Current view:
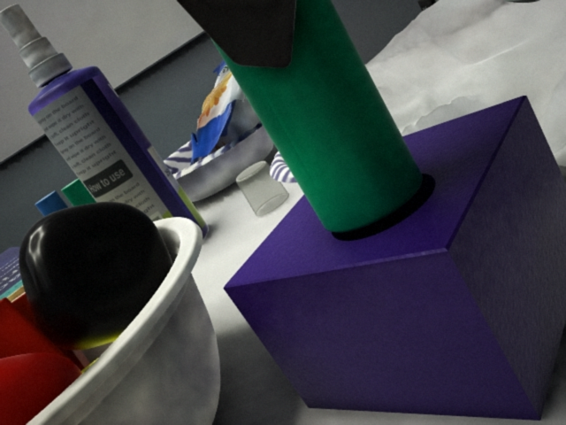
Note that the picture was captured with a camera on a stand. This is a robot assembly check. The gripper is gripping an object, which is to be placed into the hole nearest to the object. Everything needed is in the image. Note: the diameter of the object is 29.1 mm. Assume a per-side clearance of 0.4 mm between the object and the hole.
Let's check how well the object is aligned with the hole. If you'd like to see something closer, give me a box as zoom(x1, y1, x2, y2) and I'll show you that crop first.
zoom(230, 20, 510, 300)
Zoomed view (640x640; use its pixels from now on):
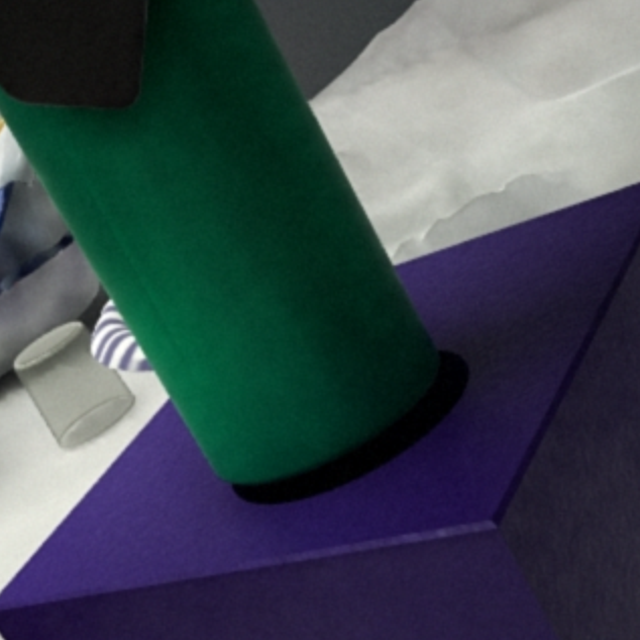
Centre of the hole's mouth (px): (346, 424)
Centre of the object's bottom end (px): (325, 413)
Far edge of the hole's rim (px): (323, 385)
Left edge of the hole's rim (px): (232, 488)
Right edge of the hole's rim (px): (464, 358)
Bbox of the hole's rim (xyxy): [231, 350, 468, 504]
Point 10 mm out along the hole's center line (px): (304, 351)
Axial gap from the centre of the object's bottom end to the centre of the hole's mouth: 1 mm
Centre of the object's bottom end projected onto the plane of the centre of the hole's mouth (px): (330, 422)
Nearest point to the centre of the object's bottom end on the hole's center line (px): (341, 415)
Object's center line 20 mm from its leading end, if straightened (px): (241, 268)

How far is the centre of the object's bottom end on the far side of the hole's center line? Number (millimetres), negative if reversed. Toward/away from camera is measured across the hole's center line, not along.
3

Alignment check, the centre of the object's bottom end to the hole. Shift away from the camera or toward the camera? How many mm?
3 mm toward
